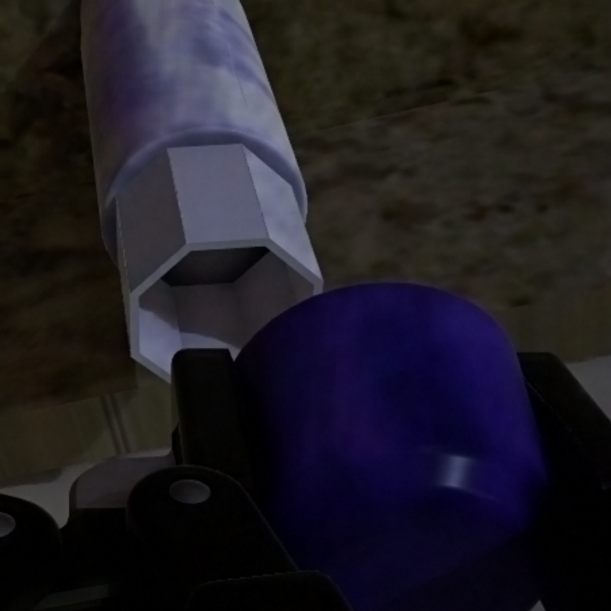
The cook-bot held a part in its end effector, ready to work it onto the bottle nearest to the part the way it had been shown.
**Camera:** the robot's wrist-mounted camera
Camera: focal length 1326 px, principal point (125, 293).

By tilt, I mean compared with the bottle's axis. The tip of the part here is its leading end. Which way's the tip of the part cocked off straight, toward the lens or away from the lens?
Toward

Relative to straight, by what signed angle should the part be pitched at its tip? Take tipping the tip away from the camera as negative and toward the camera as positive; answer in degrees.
-4°

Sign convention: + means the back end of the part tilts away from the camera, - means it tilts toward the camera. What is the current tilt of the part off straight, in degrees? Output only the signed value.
+4

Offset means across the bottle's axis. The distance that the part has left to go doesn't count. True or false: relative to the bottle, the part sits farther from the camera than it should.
False

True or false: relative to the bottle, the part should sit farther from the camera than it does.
True

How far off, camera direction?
11.2 mm too close to the camera.

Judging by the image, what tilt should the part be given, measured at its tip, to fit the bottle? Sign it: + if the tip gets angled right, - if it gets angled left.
-5°

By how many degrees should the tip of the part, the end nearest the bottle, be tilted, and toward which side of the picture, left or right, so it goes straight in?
5° to the left

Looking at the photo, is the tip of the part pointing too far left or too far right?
It's pointing too far right.

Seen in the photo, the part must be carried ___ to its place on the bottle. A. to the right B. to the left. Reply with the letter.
B

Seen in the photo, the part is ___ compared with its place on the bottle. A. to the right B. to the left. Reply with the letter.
A
